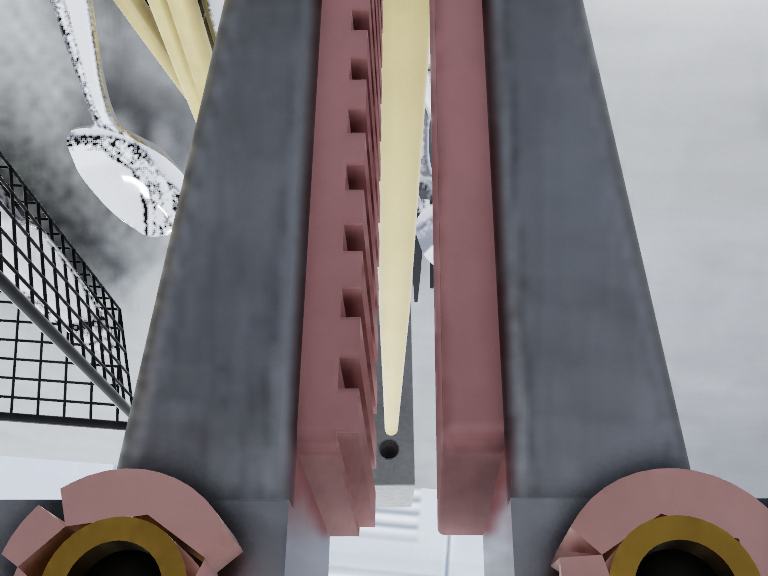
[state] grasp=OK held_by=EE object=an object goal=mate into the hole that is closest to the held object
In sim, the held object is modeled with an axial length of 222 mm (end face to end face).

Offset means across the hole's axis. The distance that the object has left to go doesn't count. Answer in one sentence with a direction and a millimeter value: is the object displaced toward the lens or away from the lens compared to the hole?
It is displaced 2.4 mm away from the lens.
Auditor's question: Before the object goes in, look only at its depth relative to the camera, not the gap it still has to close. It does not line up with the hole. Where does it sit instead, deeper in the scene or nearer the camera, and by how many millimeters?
Deeper in the scene, 2.4 mm
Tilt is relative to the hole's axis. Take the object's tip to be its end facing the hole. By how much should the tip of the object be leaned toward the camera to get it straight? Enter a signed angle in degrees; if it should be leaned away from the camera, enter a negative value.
3.7°
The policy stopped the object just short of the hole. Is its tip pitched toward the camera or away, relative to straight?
Its tip is pitched away from the camera.
